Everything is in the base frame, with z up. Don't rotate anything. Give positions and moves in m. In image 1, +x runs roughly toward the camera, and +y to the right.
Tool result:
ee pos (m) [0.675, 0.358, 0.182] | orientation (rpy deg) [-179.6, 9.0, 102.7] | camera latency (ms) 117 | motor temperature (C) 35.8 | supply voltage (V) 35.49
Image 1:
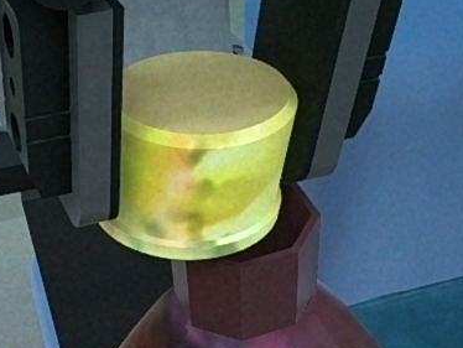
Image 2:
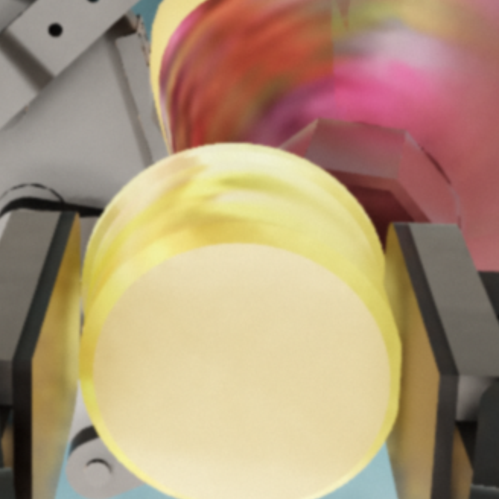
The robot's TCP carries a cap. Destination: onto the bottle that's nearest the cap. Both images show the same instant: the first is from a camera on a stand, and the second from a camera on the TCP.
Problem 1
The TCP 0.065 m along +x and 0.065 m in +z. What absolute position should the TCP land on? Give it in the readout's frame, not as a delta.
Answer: [0.740, 0.358, 0.247]
